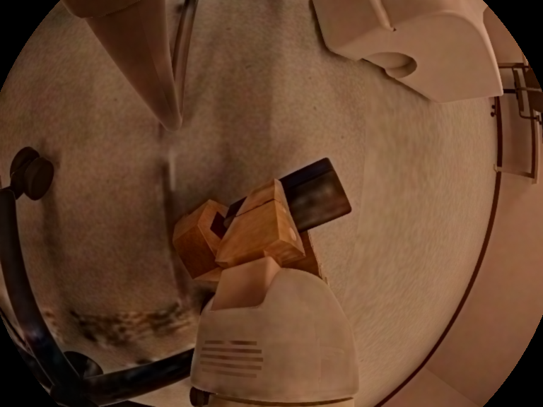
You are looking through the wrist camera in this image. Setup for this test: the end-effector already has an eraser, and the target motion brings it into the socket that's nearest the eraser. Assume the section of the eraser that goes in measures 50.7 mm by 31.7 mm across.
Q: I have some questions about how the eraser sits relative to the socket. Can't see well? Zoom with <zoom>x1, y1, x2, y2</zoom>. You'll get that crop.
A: <zoom>130, 130, 360, 360</zoom>
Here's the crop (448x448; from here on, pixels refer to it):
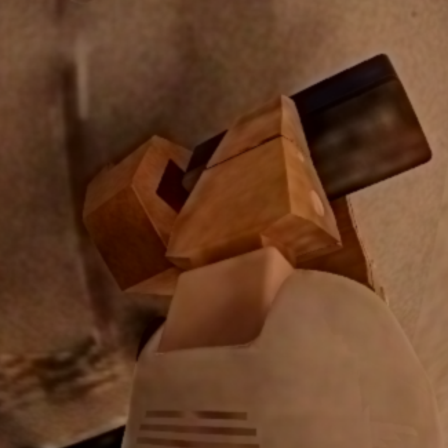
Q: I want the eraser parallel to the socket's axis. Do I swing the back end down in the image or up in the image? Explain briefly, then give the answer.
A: Leading end at (211, 194)
50 mm back along its center line: (285, 161)
If it were straight, that would be at (281, 152)
The difference has a component of 10.2 px down in the image
At about 1.88 px/mm, that's 10.2 / 1.88 = 5.4 mm
Its back end leans asin(5.4 / 50) = 6° that way, so its leading end points up in the image
Answer: Up
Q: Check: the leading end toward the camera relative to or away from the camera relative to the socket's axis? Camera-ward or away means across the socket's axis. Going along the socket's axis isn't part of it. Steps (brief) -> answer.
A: Leading end at (211, 194), socket at (194, 203)
Gap along the axis ≈ 11.7 mm
Pushed straight in, it lands at (197, 202)
Its miss has a component of 3.3 px away from the camera
Scale that way ≈ 0.94 px/mm
Offset = 3.3 / 0.94 = 3.5 mm
Answer: Away
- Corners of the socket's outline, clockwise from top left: (169, 157), (226, 211), (219, 249), (155, 193)
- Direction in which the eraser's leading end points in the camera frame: [-0.85, 0.40, 0.34]
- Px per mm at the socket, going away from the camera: 1.0
